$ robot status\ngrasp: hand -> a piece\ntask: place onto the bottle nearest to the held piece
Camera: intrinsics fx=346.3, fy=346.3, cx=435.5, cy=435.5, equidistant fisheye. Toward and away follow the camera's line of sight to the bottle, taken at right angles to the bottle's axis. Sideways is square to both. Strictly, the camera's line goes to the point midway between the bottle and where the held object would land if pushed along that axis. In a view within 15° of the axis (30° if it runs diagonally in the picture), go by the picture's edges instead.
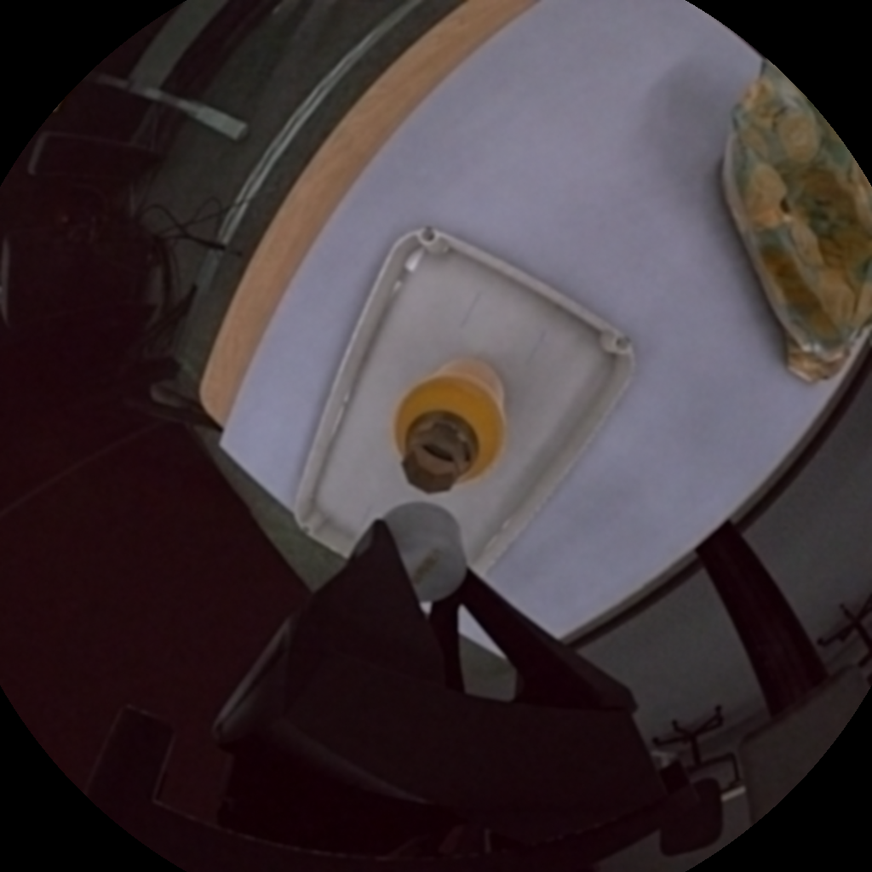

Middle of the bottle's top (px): [430, 468]
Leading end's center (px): [418, 538]
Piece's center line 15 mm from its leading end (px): [419, 565]
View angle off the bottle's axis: 30 degrees
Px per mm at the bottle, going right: 2.4
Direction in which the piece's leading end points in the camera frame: [-0.08, -0.34, 0.94]
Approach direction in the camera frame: [0.21, -0.36, 0.91]
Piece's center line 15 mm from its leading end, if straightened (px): [406, 565]
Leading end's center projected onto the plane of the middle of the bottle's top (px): [435, 495]
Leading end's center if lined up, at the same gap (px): [410, 508]

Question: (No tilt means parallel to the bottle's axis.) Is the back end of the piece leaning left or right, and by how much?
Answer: Right, 15°

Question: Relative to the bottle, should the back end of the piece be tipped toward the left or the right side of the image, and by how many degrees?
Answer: Toward the left side, 15 degrees

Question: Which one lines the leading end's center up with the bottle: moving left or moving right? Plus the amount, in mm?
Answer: Left, 7 mm

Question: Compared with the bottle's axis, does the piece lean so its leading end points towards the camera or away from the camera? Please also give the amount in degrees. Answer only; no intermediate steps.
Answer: Away, 8 degrees

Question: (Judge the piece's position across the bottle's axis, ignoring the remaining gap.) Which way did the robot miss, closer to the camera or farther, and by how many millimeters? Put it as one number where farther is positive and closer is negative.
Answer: +11 mm

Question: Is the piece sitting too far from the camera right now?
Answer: Yes
